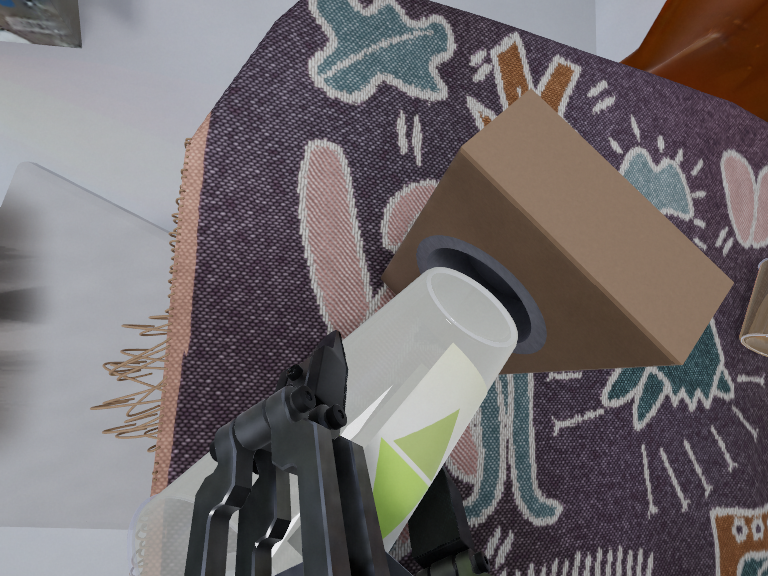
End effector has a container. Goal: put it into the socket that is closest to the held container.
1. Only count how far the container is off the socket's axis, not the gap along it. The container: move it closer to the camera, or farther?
Closer
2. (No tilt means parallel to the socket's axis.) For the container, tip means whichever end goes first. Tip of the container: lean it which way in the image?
Right
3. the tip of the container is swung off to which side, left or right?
left
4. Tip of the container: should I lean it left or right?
Right.
